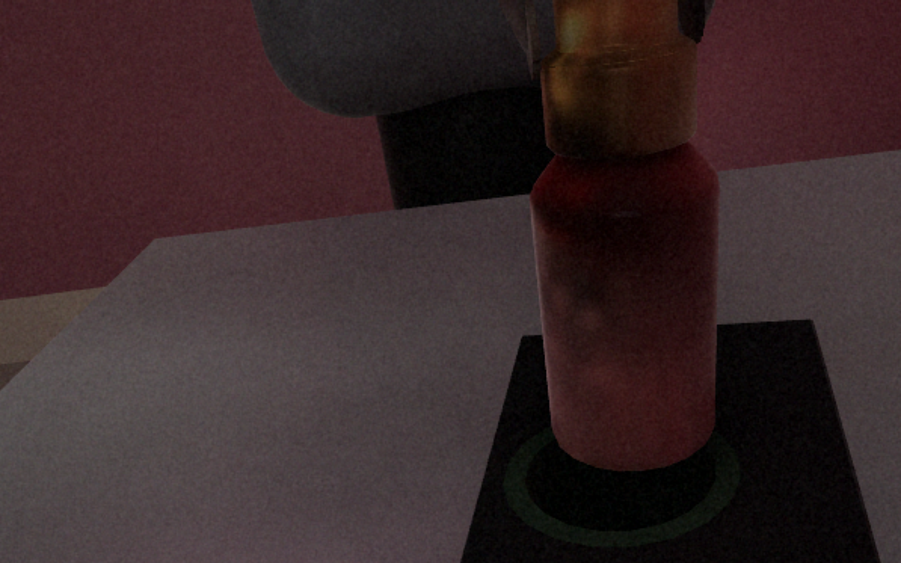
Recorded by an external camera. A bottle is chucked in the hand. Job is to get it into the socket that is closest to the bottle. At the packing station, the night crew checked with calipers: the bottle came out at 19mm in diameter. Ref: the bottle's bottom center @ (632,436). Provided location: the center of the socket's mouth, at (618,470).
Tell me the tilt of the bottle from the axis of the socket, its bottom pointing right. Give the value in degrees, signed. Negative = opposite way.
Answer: -1
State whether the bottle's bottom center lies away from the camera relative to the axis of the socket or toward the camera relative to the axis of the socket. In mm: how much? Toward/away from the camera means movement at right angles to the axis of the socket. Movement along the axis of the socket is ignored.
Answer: Away, 4 mm
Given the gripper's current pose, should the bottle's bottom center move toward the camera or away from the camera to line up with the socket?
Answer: Toward
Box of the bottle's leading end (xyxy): [555, 398, 712, 479]
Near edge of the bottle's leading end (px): (636,480)
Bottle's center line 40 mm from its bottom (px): (619,79)
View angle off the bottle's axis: 58°
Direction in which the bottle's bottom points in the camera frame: [0.14, 0.82, 0.55]
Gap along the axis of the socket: 2 mm
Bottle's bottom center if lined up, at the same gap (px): (618,457)
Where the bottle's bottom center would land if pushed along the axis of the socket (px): (633,449)
